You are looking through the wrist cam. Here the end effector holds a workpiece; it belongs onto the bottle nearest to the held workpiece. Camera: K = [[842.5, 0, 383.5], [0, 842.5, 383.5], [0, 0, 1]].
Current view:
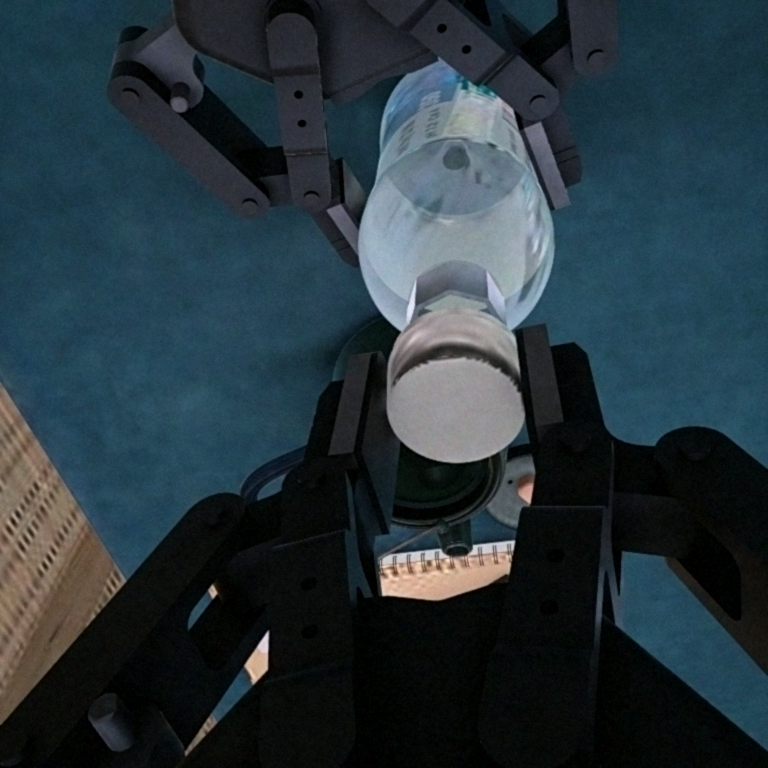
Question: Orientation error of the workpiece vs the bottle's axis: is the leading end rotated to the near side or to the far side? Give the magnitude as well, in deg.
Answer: 1 degree to the near side
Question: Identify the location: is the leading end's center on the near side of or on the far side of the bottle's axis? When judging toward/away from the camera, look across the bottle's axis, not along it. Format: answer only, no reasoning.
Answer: Near side
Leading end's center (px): (456, 361)
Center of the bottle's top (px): (455, 334)
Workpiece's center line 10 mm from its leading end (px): (456, 387)
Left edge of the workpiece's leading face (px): (391, 362)
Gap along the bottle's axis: 18.1 mm
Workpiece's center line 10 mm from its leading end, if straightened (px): (455, 387)
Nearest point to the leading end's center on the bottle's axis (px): (455, 375)
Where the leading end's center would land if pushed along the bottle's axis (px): (456, 321)
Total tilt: 1 degree
